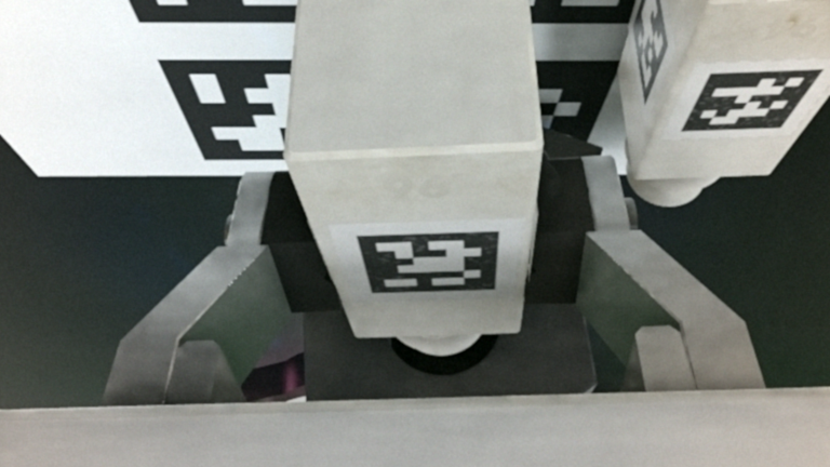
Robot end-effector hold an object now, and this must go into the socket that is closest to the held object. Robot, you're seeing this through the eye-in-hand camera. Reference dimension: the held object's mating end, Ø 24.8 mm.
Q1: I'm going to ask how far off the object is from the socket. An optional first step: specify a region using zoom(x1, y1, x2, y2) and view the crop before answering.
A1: zoom(230, 17, 680, 467)
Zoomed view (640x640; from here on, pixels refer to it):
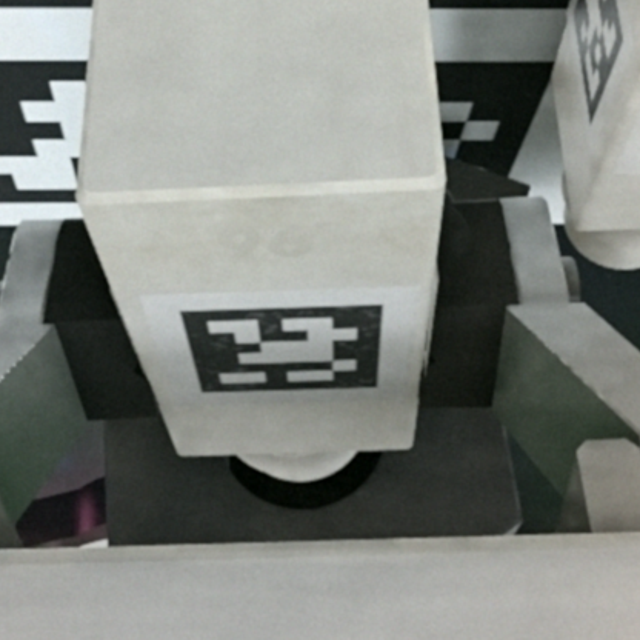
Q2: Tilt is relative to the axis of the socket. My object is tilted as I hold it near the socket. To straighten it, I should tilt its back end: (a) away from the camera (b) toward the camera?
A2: b
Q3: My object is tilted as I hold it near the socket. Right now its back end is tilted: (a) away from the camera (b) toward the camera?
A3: a
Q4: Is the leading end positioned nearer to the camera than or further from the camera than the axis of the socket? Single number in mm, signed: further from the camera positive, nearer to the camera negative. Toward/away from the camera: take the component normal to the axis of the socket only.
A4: 0
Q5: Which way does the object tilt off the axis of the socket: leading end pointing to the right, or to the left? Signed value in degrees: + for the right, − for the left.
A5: 0
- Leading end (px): (300, 420)
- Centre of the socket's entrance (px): (301, 426)
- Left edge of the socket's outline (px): (218, 435)
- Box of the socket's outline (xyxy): [218, 348, 385, 509]
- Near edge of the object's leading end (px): (307, 482)
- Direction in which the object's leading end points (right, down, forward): [0.07, 0.47, 0.88]
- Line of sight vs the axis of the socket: 18 degrees
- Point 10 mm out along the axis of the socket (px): (299, 406)
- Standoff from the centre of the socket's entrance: 3 mm
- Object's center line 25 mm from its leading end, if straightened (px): (294, 362)
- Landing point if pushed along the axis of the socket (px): (301, 426)
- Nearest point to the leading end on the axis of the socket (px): (301, 420)
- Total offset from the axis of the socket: 0 mm
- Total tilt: 5 degrees
